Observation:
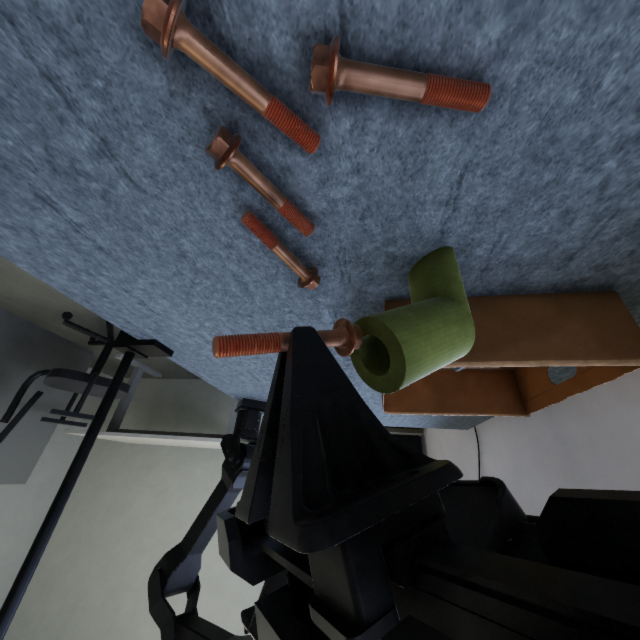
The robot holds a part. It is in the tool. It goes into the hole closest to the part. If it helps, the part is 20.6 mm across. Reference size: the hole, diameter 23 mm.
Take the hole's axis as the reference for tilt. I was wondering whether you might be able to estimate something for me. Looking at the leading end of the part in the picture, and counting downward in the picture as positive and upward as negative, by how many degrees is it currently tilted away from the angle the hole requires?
+10°
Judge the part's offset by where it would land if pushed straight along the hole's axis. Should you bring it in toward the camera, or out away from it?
In toward the camera
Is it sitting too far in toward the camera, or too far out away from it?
Too far out away from it
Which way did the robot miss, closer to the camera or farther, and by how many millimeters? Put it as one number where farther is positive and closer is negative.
+3.7 mm
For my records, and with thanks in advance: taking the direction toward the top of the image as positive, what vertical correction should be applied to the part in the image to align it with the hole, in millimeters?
-13.0 mm
